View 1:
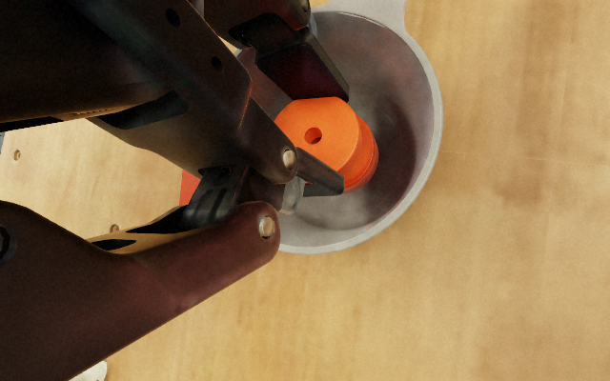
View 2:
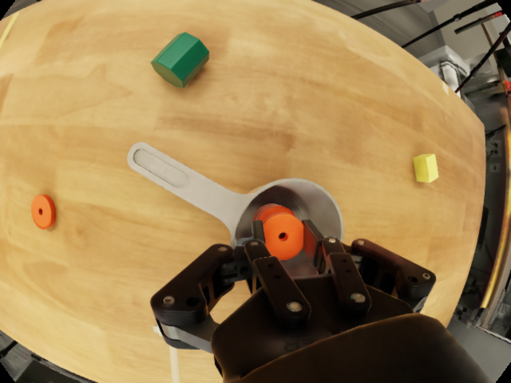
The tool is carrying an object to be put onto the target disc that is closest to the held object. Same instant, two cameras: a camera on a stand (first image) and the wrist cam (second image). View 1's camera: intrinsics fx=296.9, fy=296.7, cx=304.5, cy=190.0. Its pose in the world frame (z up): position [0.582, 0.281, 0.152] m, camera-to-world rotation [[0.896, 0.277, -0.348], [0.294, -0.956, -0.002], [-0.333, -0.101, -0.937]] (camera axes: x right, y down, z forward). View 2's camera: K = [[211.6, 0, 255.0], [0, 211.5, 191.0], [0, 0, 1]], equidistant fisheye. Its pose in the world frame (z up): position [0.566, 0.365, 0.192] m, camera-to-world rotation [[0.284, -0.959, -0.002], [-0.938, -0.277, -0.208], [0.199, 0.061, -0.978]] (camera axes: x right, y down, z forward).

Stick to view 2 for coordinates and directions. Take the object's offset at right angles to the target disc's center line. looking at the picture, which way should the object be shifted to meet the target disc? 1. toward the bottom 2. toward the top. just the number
2

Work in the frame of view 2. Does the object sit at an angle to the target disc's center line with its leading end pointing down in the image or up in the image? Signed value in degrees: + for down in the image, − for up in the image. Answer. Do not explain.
3

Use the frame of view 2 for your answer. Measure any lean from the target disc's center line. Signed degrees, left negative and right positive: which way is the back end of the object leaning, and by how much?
-8°

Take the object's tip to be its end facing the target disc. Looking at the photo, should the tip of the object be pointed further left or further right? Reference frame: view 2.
It should be pointed further left.
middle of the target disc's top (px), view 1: [332, 149]
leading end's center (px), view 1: [317, 144]
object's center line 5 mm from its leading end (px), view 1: [314, 140]
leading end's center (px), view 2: [280, 235]
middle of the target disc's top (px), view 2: [277, 227]
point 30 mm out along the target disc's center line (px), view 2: [290, 236]
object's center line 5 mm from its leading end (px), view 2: [281, 236]
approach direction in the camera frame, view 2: [-0.20, -0.06, 0.98]
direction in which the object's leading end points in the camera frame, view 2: [-0.05, -0.01, 1.00]
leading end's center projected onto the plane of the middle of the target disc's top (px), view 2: [277, 232]
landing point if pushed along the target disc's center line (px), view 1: [323, 149]
